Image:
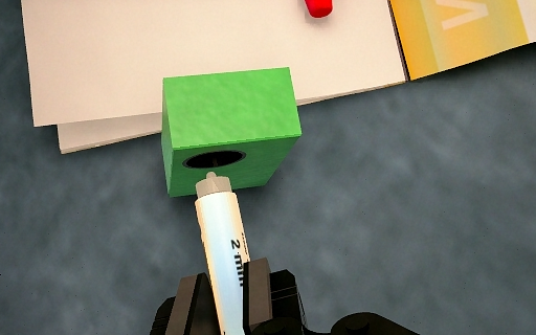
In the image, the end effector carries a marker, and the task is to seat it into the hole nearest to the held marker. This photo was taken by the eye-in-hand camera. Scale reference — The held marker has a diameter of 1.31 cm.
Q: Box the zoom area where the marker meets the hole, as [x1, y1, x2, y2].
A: [100, 95, 340, 335]
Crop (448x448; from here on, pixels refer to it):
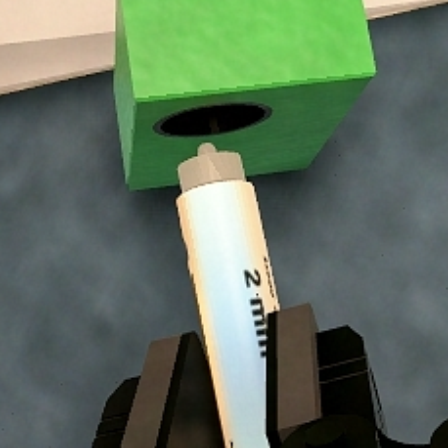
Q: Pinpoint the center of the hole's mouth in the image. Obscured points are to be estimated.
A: (213, 120)
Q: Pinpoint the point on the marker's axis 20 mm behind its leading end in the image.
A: (227, 256)
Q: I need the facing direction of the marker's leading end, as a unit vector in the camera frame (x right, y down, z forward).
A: [-0.21, -0.93, 0.29]
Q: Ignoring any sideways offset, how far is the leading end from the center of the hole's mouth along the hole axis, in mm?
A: 3.7 mm
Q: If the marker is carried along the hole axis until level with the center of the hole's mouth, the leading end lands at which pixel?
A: (202, 122)
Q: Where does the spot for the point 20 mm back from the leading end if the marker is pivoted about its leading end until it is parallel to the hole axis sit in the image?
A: (222, 258)
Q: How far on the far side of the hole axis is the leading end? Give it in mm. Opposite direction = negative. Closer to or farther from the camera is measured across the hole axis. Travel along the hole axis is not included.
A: 0.3
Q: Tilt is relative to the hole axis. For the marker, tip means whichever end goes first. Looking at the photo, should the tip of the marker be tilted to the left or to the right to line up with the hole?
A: To the right.
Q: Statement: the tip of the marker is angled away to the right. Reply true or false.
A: false
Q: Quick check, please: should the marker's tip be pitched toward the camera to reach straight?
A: Yes
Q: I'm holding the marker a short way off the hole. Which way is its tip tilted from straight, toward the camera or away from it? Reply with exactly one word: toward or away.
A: away
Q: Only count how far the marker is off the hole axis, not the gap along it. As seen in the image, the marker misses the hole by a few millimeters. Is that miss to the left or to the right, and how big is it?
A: To the left, 1.9 mm
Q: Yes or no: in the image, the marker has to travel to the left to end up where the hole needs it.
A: No
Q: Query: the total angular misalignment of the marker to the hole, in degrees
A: 4.6
